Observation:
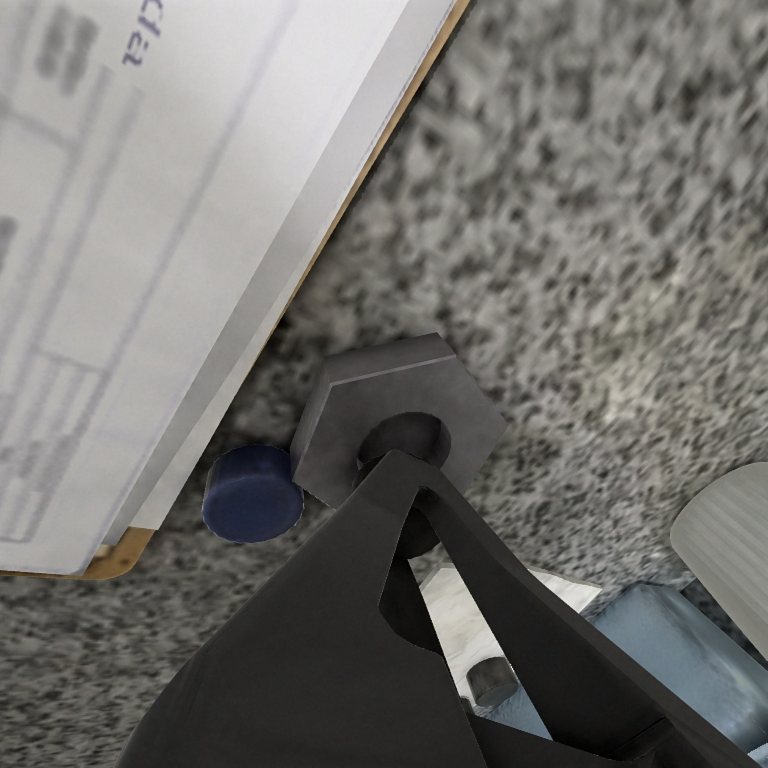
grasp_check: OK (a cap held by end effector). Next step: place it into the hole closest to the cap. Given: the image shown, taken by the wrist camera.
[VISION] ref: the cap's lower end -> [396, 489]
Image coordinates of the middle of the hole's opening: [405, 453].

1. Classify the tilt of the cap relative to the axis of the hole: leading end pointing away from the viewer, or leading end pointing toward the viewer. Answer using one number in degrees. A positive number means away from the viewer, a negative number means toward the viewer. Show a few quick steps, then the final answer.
Leading end at [396, 489]
10 mm back along its center line: [398, 515]
If it were straight, that would be at [407, 518]
The difference has a component of 5.0 px toward the viewer
At about 2.58 px/mm, that's 5.0 / 2.58 = 1.9 mm
Its tail end leans asin(1.9 / 10) = 11° that way, so its leading end points away from the viewer
Answer: +11
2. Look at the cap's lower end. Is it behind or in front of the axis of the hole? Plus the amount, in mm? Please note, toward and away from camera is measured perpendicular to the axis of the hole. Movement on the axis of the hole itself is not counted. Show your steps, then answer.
Leading end at [396, 489], hole at [405, 453]
Gap along the axis ≈ 3.6 mm
Pushed straight in, it lands at [393, 480]
Its miss has a component of 20.7 px away from the viewer
Scale that way ≈ 2.6 px/mm
Offset = 20.7 / 2.6 = 8.0 mm
Answer: behind, 8.0 mm
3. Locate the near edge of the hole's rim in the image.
[391, 416]
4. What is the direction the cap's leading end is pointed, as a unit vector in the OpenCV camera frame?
[0.00, -0.41, 0.91]
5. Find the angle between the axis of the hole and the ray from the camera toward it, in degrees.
44°
